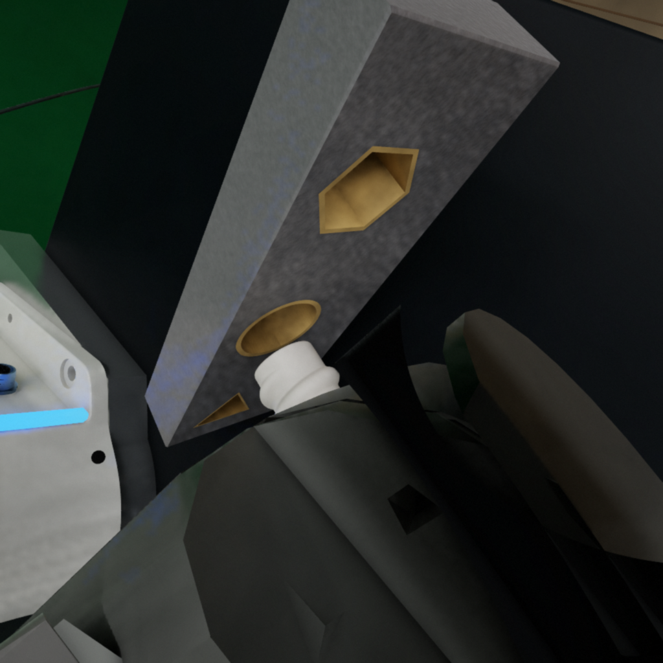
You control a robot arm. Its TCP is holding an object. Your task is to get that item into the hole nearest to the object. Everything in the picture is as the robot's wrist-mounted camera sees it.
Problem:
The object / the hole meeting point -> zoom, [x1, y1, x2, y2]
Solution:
[180, 260, 360, 440]
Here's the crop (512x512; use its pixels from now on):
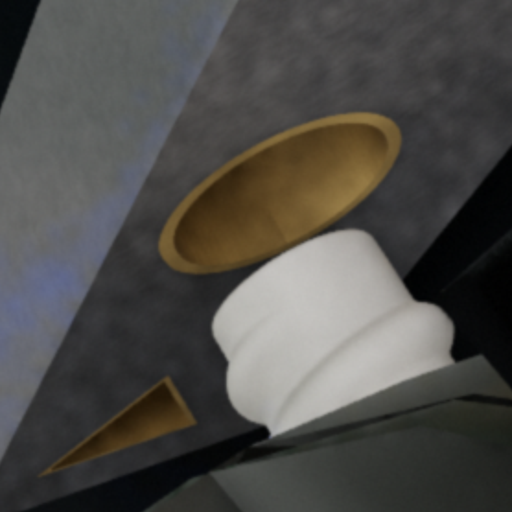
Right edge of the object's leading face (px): (371, 235)
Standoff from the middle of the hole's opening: 9.4 mm
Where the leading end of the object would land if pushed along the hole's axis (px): (254, 214)
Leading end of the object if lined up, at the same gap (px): (322, 266)
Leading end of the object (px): (292, 284)
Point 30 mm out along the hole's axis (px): (415, 431)
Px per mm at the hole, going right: 9.1
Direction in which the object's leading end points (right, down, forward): [-0.53, -0.78, 0.34]
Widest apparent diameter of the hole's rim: 239 px
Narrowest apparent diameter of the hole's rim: 94 px
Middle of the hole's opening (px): (283, 196)
